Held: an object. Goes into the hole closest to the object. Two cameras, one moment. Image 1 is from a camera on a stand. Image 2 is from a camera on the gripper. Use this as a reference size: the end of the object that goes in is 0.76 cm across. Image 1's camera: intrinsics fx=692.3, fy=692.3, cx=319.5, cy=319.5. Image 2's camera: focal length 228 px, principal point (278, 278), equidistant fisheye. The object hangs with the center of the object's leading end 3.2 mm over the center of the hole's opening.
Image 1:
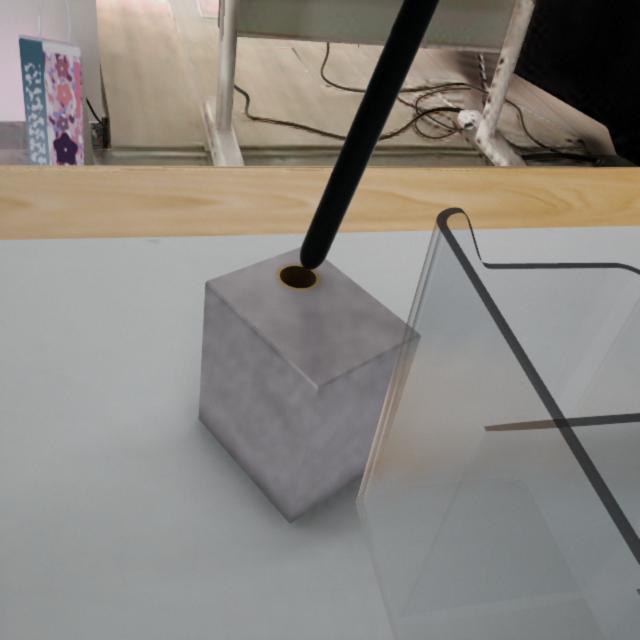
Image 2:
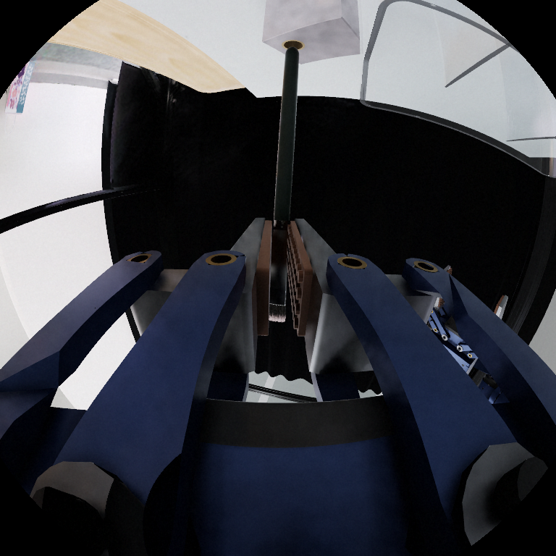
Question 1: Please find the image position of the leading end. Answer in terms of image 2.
(292, 47)

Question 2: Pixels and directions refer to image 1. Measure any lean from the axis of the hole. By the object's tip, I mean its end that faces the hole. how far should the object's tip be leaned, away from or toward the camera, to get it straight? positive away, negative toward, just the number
+2°

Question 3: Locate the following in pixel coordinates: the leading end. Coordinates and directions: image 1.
(306, 267)

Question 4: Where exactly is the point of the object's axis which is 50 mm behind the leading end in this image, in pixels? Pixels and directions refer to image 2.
(288, 117)

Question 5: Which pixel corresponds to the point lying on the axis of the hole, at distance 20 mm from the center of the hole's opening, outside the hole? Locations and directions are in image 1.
(307, 217)

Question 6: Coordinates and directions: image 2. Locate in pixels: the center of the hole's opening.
(293, 45)

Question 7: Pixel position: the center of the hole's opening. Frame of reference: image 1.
(298, 276)

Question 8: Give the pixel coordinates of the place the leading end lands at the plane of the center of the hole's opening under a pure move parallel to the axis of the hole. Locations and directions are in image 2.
(292, 43)

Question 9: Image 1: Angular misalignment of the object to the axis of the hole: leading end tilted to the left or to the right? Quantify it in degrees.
Left, 11°

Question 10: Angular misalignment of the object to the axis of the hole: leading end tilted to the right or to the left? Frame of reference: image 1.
Left

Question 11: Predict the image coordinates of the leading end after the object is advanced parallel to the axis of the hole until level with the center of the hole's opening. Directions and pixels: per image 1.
(305, 276)

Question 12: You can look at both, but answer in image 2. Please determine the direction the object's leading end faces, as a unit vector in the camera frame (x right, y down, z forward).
[0.06, -0.97, -0.23]
